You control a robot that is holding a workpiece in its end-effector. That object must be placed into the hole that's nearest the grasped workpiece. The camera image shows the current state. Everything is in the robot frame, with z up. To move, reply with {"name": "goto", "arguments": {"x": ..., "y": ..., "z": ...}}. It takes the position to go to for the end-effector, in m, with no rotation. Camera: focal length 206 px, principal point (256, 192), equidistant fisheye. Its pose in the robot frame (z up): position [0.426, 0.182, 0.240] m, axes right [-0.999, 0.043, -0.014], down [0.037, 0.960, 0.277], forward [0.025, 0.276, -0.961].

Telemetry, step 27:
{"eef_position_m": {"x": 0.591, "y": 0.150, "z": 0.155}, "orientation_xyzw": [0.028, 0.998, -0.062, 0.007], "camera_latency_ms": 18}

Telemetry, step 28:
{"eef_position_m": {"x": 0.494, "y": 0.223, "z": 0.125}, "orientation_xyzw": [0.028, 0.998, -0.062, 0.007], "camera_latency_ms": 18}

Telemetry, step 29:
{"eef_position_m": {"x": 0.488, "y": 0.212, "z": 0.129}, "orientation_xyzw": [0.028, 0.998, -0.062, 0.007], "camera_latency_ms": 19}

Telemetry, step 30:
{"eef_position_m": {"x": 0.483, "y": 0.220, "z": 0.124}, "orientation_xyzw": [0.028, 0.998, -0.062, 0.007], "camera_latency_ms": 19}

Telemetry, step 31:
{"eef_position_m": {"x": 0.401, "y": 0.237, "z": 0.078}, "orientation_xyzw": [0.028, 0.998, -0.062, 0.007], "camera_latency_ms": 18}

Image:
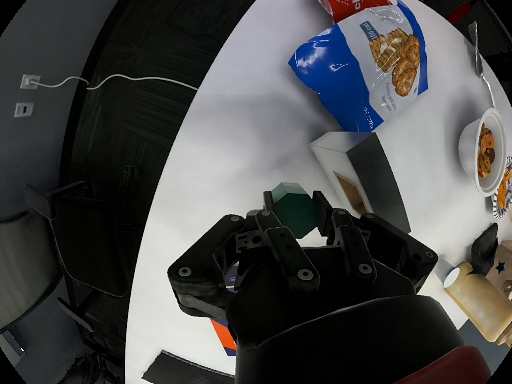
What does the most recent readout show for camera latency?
18 ms
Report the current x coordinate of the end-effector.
0.401
